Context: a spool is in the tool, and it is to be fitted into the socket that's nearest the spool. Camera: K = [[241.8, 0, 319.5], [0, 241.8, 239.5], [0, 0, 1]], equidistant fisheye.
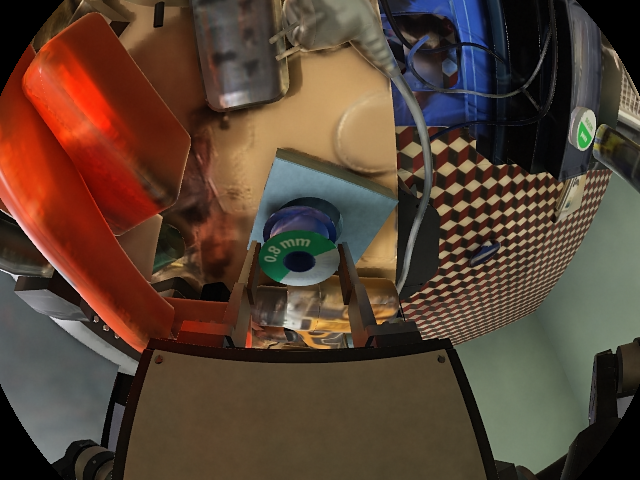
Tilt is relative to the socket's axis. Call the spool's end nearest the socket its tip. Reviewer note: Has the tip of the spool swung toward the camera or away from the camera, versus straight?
The tip has swung 3° toward the camera.
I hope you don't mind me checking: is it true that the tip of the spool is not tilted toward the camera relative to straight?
No
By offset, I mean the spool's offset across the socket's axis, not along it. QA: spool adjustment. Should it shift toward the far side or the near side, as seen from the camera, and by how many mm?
Far side, 3 mm
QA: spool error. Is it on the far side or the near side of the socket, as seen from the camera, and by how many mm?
Near side, 3 mm
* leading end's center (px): (299, 235)
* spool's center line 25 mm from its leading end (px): (299, 259)
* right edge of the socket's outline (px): (343, 226)
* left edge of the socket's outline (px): (272, 229)
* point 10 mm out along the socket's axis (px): (308, 235)
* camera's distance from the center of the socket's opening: 19.9 cm
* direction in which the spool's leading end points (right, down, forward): [-0.05, -0.69, 0.72]
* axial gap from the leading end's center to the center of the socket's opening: 13 mm
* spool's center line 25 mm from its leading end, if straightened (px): (300, 258)
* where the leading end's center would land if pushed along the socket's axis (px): (299, 225)
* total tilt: 3°
